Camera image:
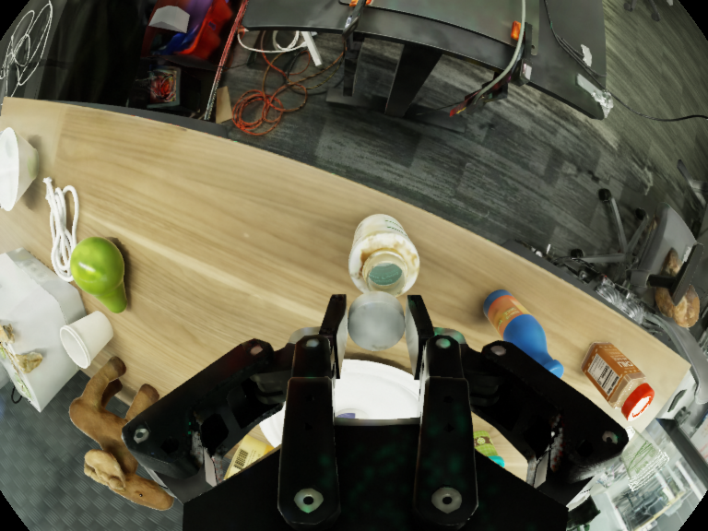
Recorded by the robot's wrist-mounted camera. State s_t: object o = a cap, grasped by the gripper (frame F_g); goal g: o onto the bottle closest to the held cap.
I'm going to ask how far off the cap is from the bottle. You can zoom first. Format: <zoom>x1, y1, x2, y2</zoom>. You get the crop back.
<zoom>300, 240, 420, 360</zoom>
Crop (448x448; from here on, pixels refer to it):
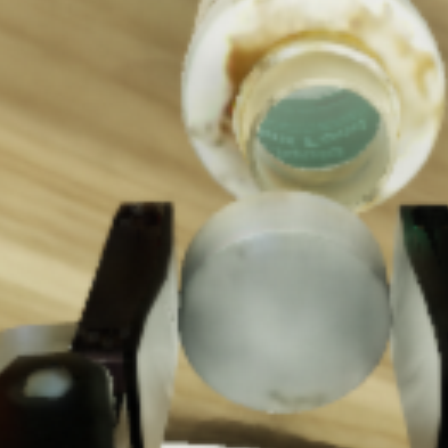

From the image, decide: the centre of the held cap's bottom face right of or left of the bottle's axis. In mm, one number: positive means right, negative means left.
-6.6

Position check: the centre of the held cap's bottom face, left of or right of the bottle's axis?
Left

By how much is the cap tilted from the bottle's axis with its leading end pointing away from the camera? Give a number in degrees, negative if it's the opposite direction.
0

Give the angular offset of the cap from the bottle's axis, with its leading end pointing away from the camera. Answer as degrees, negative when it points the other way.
0

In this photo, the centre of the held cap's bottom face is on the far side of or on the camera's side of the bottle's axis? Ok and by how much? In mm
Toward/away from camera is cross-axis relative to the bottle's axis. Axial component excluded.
Far side, 11.8 mm
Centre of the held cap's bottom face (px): (283, 282)
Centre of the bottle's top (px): (322, 150)
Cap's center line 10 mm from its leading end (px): (285, 322)
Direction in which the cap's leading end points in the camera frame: [0.05, -0.32, 0.94]
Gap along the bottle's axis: 15.8 mm
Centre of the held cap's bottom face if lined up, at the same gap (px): (328, 196)
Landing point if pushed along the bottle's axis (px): (282, 230)
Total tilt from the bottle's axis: 0 deg
